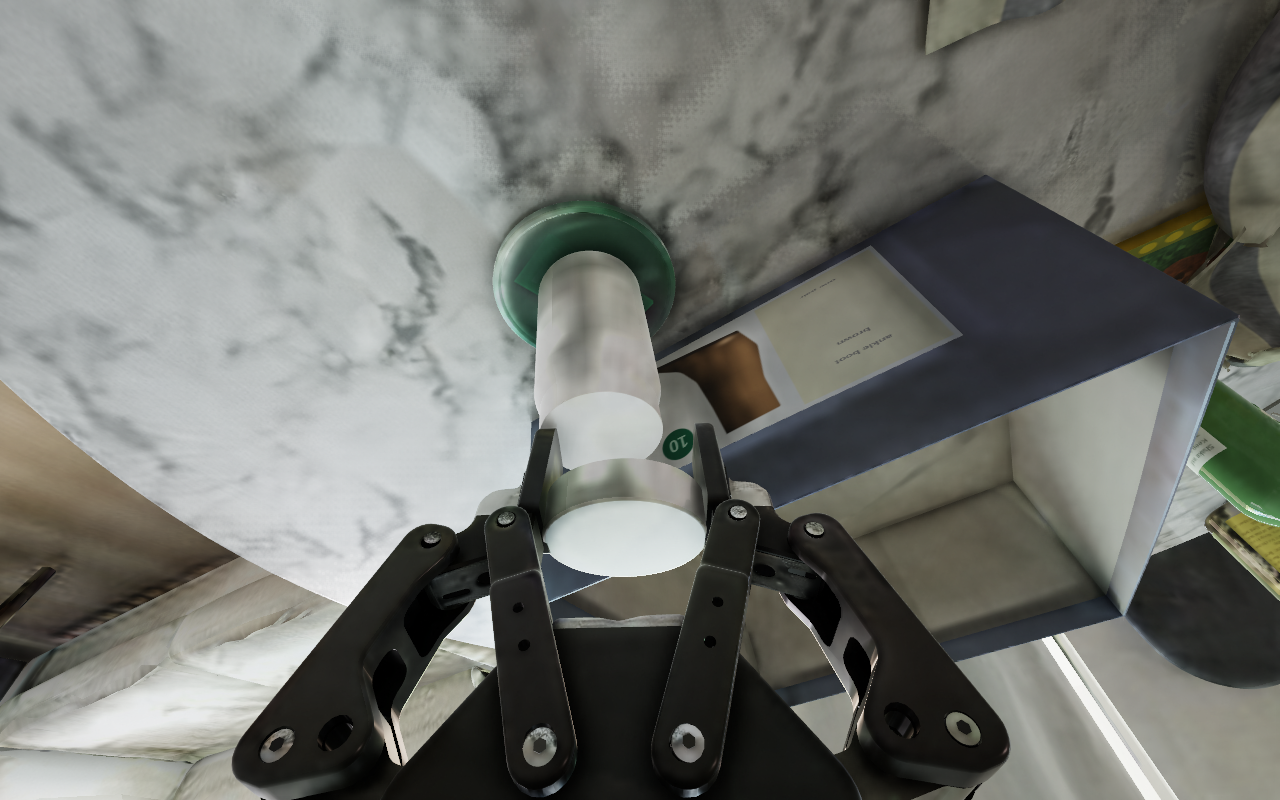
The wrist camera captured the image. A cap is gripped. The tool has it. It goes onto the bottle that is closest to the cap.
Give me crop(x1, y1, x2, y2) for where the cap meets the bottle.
crop(510, 320, 780, 590)
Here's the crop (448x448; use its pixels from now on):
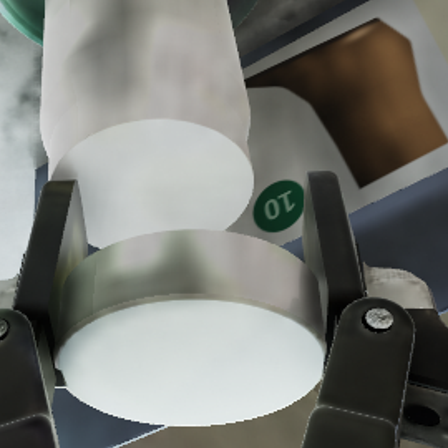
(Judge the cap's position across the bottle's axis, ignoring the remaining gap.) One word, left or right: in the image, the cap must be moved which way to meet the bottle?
left
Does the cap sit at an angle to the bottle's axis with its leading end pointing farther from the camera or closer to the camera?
closer
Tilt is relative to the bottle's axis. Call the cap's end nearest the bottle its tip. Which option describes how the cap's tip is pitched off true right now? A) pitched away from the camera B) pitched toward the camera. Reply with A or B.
B
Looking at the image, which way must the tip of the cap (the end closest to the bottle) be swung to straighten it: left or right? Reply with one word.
left
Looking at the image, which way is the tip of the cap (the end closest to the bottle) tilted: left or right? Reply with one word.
right
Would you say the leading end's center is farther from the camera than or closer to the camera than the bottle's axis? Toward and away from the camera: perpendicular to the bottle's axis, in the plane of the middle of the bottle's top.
farther
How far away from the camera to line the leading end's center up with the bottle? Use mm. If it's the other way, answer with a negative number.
-2.0
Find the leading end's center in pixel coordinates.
(191, 305)
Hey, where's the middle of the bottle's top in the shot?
(152, 192)
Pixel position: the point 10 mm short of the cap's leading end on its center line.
(191, 353)
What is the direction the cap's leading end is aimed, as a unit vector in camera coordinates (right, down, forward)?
[-0.02, -0.73, 0.68]
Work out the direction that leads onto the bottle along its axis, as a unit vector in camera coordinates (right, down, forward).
[-0.12, -0.70, 0.70]
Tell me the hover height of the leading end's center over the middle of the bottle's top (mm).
27.7 mm
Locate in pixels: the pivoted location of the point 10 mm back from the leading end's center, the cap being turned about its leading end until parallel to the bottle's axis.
(196, 352)
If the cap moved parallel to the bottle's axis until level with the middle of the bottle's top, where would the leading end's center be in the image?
(178, 196)
